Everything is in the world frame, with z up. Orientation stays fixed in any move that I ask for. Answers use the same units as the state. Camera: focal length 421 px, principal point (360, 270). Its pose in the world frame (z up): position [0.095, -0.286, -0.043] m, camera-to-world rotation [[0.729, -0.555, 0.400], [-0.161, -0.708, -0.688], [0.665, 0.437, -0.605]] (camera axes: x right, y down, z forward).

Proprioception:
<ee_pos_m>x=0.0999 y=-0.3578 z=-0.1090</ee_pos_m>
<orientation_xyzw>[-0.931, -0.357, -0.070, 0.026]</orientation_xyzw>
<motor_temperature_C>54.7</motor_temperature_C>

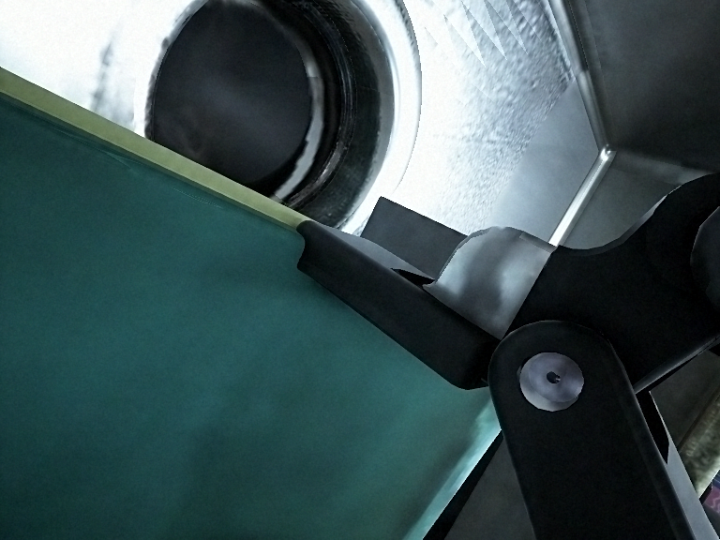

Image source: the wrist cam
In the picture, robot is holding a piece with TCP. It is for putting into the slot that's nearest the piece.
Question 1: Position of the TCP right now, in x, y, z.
x=0.0999 y=-0.3578 z=-0.1090
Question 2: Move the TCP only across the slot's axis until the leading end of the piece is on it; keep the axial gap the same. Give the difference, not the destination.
x=-0.0098 y=-0.0085 z=-0.0038
